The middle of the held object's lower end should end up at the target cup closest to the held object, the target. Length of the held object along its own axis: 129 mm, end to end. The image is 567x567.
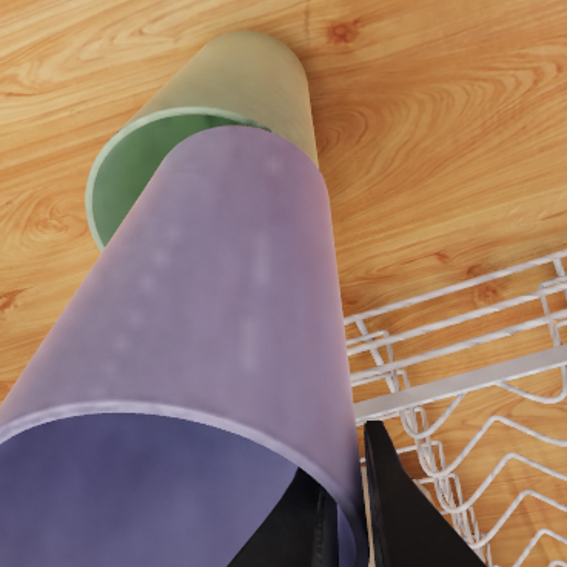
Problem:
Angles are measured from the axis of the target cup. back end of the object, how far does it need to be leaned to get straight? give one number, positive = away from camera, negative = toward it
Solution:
-5°

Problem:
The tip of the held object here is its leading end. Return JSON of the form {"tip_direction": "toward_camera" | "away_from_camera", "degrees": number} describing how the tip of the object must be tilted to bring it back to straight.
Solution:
{"tip_direction": "away_from_camera", "degrees": 5}

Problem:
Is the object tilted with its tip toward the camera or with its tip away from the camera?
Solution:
It's tilted 5° with its tip toward the camera.

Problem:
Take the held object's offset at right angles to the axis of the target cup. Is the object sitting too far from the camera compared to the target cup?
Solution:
No

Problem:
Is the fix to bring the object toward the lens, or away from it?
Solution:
Away from the lens, 16.9 mm.

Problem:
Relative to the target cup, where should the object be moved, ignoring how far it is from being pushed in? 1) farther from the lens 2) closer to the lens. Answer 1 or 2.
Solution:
1

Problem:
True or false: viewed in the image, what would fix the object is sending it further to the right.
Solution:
False
